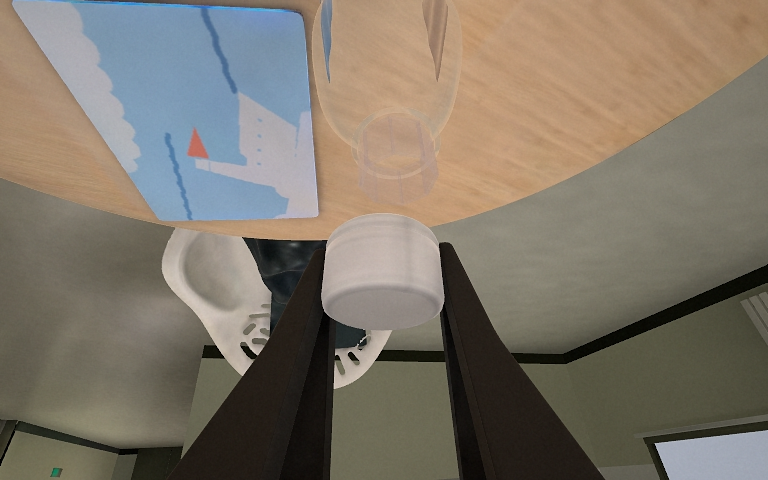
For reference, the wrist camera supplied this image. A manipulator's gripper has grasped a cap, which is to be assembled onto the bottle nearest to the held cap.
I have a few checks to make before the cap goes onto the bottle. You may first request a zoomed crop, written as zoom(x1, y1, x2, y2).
zoom(240, 70, 550, 380)
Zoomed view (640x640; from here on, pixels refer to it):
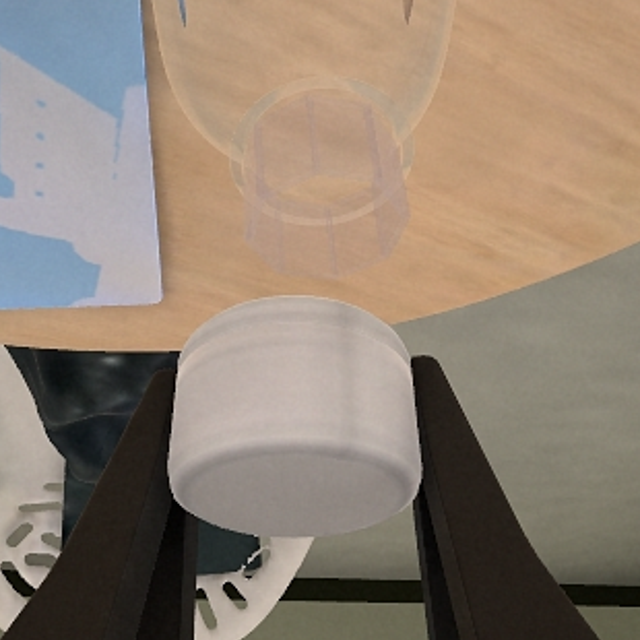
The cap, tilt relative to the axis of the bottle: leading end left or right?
Right
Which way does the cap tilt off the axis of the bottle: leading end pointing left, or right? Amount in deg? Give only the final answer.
3° right
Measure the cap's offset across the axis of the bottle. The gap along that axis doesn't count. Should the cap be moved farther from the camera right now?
Yes
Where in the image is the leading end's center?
x=294, y=356
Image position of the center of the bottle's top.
x=326, y=229
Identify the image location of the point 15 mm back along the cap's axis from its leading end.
x=294, y=451
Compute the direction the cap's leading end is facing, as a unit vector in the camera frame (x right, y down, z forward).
[0.00, -0.84, 0.55]
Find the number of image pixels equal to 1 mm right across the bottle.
6.2
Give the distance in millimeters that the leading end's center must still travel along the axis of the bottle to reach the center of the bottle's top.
25.2 mm
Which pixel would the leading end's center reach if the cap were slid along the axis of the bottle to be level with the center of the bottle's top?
x=285, y=224
